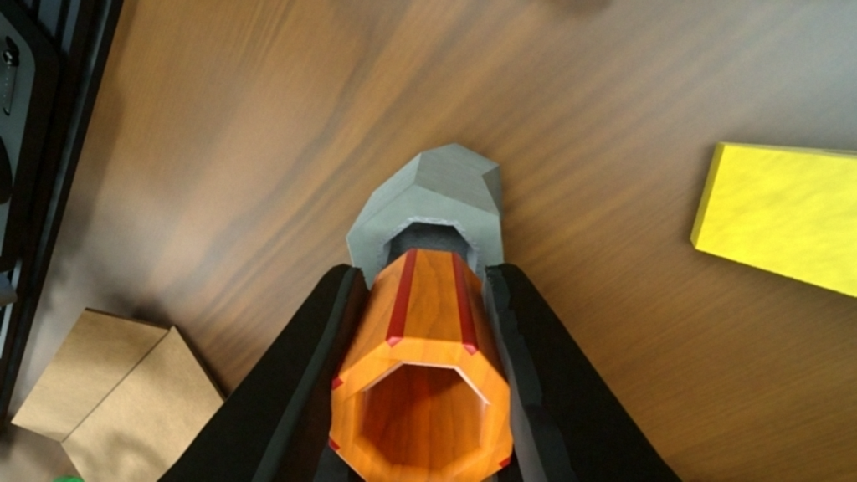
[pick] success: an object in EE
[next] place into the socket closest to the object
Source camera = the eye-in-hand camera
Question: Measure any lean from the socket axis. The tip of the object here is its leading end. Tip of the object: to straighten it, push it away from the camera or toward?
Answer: Toward
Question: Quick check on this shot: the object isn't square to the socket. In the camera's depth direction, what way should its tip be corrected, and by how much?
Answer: Toward the camera, 6°
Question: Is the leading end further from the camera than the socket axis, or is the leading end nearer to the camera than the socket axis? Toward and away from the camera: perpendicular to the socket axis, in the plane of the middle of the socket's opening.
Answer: Nearer
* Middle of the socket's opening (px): (428, 267)
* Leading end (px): (428, 301)
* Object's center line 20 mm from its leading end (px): (426, 357)
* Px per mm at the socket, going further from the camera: 3.8
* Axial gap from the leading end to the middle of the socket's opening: 19.9 mm
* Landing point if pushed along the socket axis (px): (430, 260)
